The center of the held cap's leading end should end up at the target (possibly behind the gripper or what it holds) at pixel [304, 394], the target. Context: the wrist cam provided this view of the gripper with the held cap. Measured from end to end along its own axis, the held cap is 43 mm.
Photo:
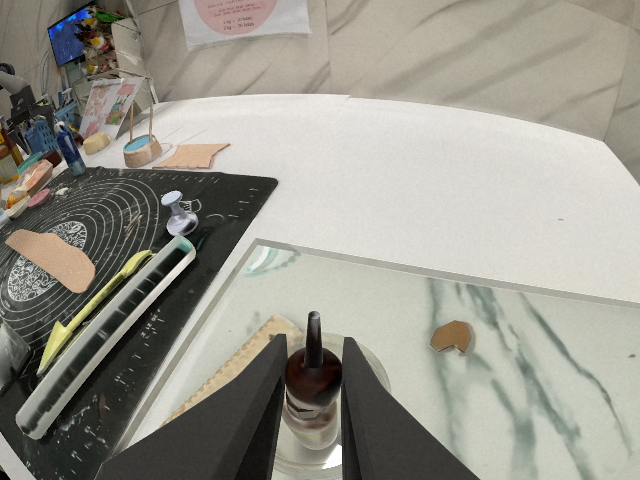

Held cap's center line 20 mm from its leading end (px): [313, 359]
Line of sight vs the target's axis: 19°
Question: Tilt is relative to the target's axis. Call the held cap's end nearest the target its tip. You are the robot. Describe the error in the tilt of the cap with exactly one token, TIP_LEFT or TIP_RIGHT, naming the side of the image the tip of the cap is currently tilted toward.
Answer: TIP_LEFT
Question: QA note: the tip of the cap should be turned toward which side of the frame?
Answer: Right
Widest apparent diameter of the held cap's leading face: 54 px
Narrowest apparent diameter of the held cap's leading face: 44 px
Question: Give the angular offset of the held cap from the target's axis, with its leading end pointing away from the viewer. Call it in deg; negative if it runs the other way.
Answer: -8
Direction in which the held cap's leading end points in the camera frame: [-0.02, 0.83, 0.55]
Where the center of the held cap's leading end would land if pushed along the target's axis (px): [314, 394]
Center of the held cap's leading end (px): [313, 388]
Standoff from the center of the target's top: 0.007 m
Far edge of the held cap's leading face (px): [306, 367]
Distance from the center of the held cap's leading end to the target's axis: 0.004 m
